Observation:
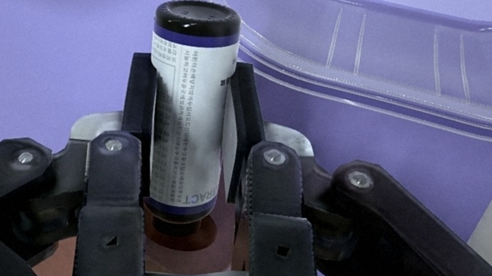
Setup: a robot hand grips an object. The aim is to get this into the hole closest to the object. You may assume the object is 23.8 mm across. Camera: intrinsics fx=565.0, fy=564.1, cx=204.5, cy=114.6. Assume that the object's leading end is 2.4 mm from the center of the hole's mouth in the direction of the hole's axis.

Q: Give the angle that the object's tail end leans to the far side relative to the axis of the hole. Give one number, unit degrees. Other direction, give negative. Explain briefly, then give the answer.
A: If it were straight, the object would be seen about 54° from end-on
It's seen about 53° from end-on
Its tail end leans 54 - 53 = 1° to the near side, so its leading end points to the far side
Answer: -1
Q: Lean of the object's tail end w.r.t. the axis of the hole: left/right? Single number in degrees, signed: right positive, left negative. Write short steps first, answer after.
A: Leading end at (176,221)
50 mm back along its center line: (191,78)
If it were straight, that would be at (216,82)
The difference has a component of 25.0 px left
At about 3.51 px/mm, that's 25.0 / 3.51 = 7.1 mm
Its tail end leans asin(7.1 / 50) = 8° that way, so its leading end points right
Answer: -8
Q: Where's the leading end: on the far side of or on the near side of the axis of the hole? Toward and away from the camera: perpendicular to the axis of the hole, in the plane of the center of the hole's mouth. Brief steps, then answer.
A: Leading end at (176,221), hole at (177,222)
Gap along the axis ≈ 2.4 mm
Pushed straight in, it lands at (174,226)
Its miss has a component of 4.6 px to the near side
Scale that way ≈ 1.85 px/mm
Offset = 4.6 / 1.85 = 2.5 mm
Answer: Near side
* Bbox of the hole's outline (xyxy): [136, 197, 217, 251]
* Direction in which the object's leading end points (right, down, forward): [-0.11, 0.89, 0.43]
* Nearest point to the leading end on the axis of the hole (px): (178,217)
